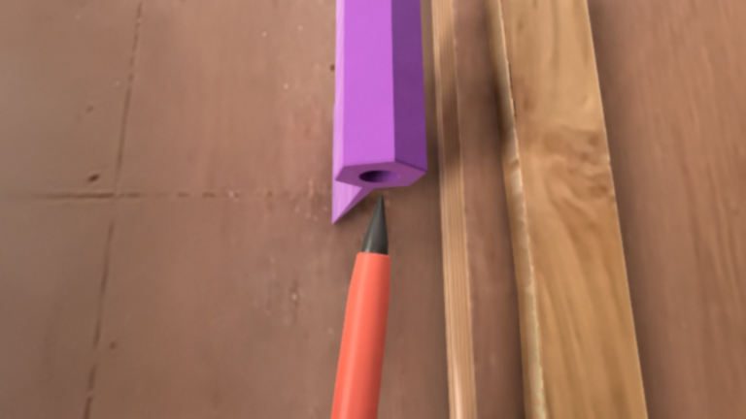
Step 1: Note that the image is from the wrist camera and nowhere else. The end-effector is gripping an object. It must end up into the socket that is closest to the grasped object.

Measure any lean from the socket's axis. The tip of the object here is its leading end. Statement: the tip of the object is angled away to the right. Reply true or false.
true
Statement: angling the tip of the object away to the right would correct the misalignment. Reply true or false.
false
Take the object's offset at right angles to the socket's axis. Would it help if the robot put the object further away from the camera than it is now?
Yes
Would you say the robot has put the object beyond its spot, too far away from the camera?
No
